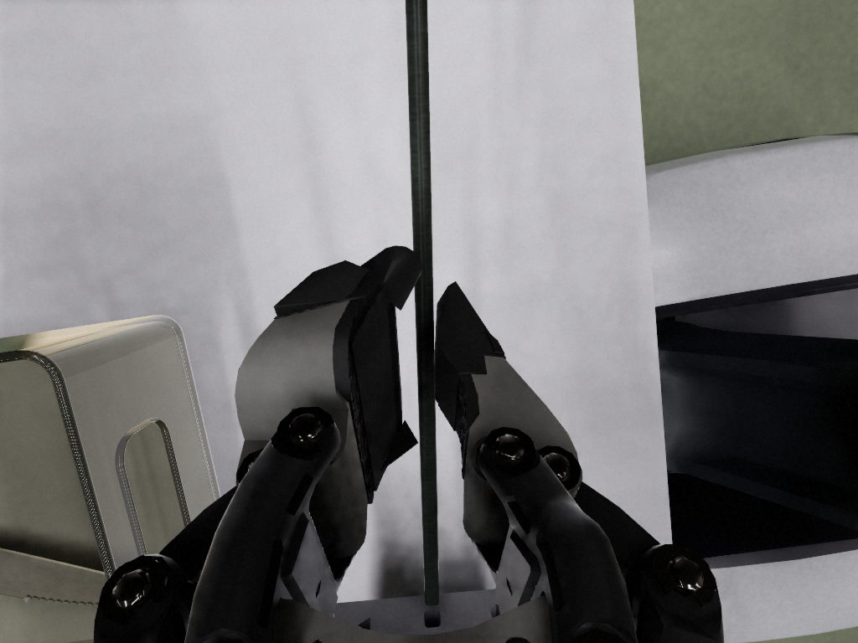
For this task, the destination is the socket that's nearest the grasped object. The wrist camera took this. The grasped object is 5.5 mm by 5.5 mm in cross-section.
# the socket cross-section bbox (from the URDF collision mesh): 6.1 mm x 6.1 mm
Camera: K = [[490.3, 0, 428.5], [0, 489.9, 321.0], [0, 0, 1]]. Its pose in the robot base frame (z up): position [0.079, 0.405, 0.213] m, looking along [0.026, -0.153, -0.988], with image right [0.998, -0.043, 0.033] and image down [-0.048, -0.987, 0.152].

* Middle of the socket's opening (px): (432, 618)
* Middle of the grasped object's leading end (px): (432, 600)
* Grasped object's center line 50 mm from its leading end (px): (429, 509)
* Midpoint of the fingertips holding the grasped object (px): (424, 307)
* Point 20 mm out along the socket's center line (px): (431, 589)
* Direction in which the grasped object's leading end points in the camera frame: [0.02, 0.88, 0.47]
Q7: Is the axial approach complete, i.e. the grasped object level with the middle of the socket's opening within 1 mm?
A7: Yes
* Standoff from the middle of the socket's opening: 0.0006 m
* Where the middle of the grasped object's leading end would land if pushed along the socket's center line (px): (432, 601)
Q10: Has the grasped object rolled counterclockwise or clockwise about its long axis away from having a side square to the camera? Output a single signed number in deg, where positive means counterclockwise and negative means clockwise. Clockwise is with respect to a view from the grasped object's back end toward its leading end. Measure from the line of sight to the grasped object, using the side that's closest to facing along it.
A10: 0
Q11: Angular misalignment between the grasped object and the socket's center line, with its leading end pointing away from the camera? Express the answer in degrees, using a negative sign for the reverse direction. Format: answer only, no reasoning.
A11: -4
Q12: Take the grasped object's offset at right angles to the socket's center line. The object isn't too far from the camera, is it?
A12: Yes, it is.
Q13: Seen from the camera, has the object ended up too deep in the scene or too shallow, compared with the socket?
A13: Too deep
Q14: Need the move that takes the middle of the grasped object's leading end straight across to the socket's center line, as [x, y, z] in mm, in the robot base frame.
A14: [-0.2, -2.6, 5.9]
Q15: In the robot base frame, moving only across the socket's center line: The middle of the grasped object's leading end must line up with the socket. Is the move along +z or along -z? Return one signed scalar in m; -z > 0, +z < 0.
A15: -0.0059
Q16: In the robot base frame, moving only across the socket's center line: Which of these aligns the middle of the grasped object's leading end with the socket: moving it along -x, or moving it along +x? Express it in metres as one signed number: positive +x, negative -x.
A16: -0.0002
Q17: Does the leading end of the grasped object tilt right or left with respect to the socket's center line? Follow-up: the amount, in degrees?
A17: Left, 1°
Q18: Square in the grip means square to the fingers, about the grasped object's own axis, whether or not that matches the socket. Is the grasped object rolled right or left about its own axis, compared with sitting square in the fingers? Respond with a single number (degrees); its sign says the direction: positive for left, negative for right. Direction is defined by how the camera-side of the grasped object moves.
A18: 0
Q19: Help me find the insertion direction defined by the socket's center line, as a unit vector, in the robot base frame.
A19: [0.00, -0.91, -0.40]
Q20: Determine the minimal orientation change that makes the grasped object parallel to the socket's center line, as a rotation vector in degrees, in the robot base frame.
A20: [4, 0, 1]
